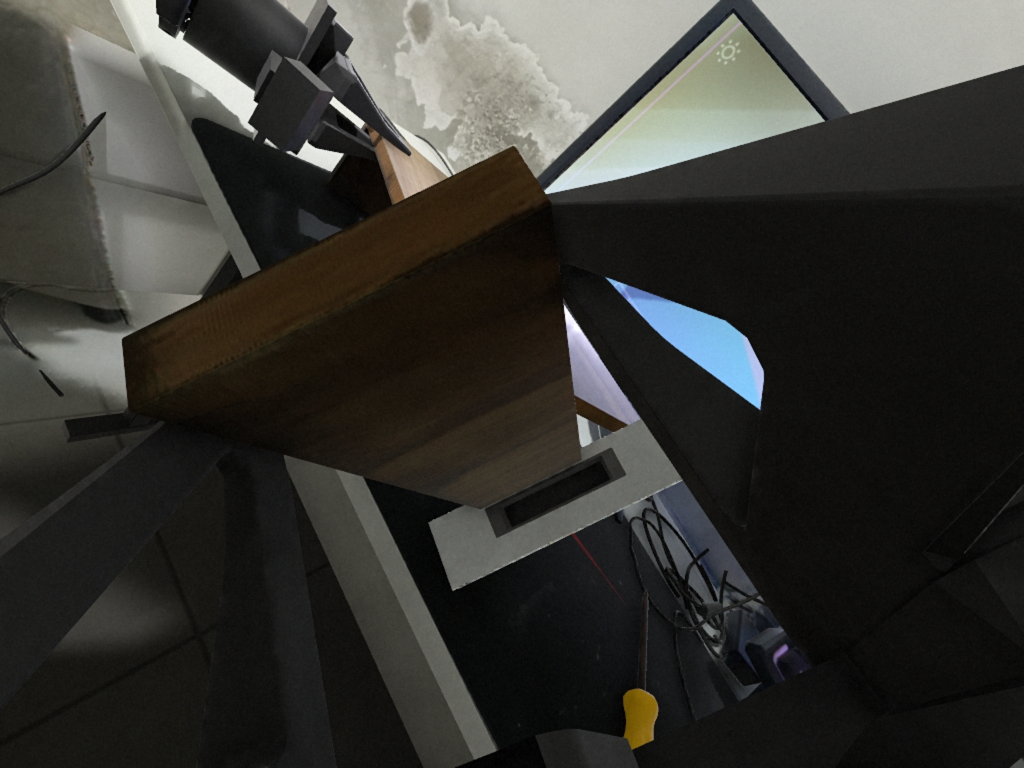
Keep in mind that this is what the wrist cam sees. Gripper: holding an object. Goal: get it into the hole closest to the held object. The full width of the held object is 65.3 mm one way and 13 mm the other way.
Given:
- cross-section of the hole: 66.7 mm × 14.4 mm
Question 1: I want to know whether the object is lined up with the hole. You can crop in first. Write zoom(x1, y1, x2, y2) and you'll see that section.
zoom(320, 300, 660, 640)
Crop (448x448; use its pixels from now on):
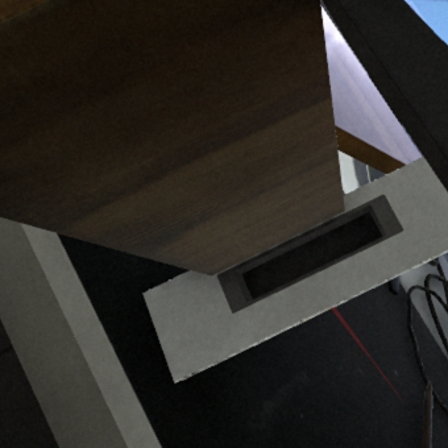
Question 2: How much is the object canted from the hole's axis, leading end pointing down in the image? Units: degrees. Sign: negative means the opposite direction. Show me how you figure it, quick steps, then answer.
Leading end at (272, 230)
50 mm back along its center line: (253, 210)
If it were straight, that would be at (253, 212)
The difference has a component of 1.4 px up in the image
At about 2.78 px/mm, that's 1.4 / 2.78 = 0.5 mm
Its back end leans asin(0.5 / 50) = 1° that way, so its leading end points down in the image
Final answer: 1
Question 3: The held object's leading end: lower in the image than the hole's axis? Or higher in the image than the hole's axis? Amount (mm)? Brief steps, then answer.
Leading end at (272, 230), hole at (309, 253)
Gap along the axis ≈ 1.7 mm
Pushed straight in, it lands at (272, 230)
Its miss has a component of 23.3 px up in the image
Scale that way ≈ 2.33 px/mm
Offset = 23.3 / 2.33 = 10.0 mm
Final answer: 10.0 mm higher
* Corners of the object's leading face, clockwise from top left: (200, 248), (331, 184), (345, 211), (211, 276)
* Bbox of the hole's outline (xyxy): [233, 204, 386, 302]
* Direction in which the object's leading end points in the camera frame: [0.17, 0.33, 0.93]
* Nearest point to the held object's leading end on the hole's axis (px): (308, 252)
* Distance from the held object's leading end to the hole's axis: 18.8 mm
